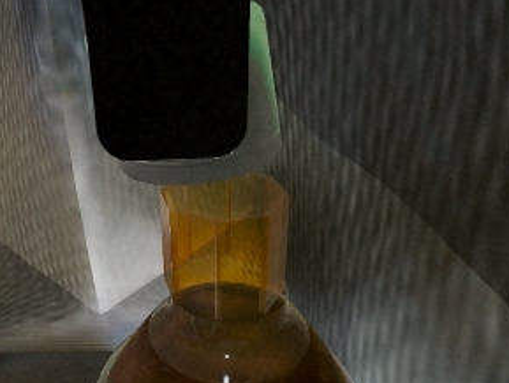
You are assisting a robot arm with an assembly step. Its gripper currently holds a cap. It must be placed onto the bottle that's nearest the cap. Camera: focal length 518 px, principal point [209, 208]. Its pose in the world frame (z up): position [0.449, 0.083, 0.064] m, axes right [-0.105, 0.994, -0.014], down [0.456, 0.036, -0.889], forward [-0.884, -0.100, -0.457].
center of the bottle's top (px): [223, 191]
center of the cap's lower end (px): [199, 151]
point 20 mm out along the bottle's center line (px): [223, 90]
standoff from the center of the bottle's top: 8.4 mm
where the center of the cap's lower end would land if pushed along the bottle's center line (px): [200, 191]
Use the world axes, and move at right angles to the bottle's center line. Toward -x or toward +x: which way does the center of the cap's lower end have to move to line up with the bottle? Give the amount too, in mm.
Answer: -x, 0.3 mm
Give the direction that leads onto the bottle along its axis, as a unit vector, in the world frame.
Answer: [0.00, 0.00, -1.00]
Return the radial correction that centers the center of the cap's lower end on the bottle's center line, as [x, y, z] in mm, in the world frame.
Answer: [-0.3, 4.5, 0.0]
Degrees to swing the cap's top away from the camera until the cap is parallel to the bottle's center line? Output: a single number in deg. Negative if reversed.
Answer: 1
